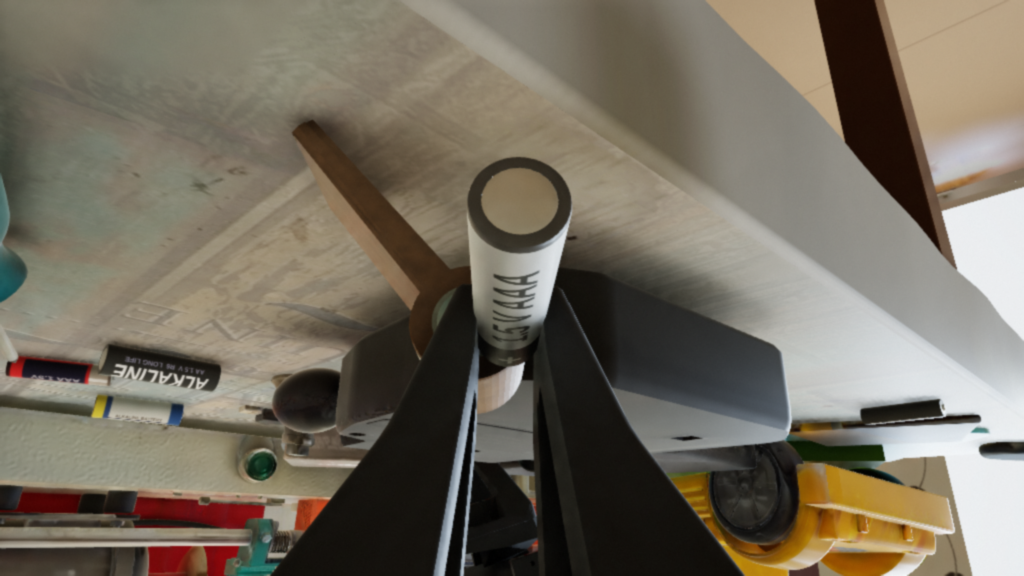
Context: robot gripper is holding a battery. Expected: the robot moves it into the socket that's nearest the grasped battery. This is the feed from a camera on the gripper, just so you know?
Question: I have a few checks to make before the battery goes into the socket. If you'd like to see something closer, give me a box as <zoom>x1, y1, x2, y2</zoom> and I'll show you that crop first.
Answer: <zoom>390, 250, 610, 470</zoom>
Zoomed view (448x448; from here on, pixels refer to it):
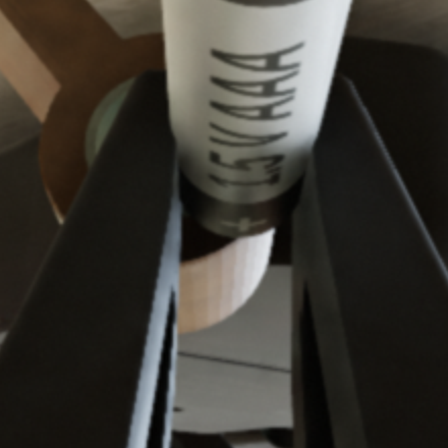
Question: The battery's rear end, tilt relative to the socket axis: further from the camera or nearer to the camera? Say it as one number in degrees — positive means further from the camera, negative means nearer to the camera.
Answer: 1
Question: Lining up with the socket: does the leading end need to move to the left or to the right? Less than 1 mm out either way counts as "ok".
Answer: Left
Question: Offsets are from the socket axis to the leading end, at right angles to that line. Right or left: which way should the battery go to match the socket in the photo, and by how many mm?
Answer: Left, 6.2 mm
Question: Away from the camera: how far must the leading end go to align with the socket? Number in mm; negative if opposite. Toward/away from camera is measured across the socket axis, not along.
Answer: 5.4
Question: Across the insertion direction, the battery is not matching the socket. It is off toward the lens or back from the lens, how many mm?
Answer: Toward the lens, 5.4 mm.
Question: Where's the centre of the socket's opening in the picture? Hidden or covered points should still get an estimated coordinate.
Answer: [163, 144]
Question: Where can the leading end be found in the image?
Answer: [239, 181]
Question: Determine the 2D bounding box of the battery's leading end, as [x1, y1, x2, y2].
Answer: [176, 122, 301, 242]
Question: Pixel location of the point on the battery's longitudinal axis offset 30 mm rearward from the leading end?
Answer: [253, 23]
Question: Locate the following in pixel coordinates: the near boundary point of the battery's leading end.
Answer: [241, 242]
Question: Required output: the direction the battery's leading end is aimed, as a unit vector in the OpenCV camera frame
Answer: [-0.03, 0.38, 0.92]
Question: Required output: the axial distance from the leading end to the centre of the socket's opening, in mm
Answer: 6.3 mm
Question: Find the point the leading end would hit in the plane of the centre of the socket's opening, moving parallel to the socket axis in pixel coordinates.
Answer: [237, 203]
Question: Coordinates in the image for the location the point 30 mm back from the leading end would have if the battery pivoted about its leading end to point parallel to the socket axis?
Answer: [250, 29]
